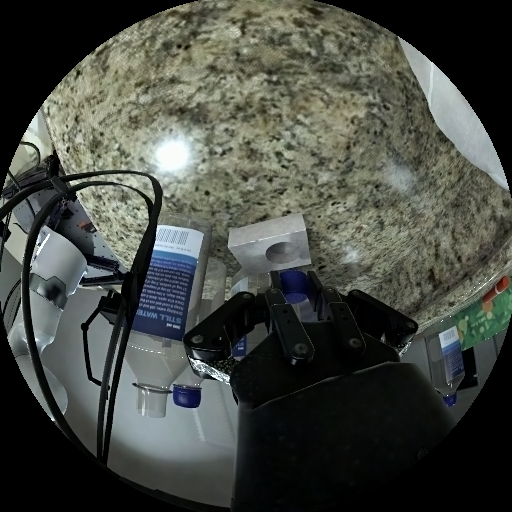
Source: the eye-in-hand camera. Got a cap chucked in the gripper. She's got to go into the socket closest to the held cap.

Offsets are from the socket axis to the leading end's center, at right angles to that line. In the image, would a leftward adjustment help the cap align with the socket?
Yes
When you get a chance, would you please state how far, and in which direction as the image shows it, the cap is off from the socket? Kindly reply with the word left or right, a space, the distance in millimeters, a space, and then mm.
right 5.0 mm
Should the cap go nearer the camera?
Yes
